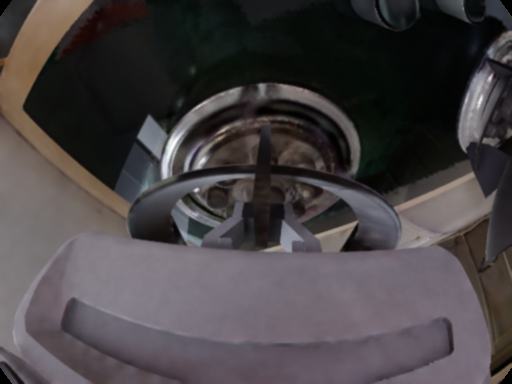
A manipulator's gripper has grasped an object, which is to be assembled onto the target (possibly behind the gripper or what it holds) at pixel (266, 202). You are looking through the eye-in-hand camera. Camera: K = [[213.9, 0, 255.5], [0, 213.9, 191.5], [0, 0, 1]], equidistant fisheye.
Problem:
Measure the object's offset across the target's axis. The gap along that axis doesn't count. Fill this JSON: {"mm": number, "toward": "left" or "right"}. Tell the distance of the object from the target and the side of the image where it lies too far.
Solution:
{"mm": 5.2, "toward": "left"}
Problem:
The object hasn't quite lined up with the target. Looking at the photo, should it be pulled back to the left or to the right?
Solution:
It should be pulled back to the right.
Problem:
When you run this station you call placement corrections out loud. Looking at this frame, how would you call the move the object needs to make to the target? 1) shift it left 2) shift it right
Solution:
2
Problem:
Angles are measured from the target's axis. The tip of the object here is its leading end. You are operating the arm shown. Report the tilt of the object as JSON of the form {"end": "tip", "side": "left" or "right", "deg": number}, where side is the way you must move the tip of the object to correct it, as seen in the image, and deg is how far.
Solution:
{"end": "tip", "side": "left", "deg": 8}
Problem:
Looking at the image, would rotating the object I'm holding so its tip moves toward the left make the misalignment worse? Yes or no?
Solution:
No
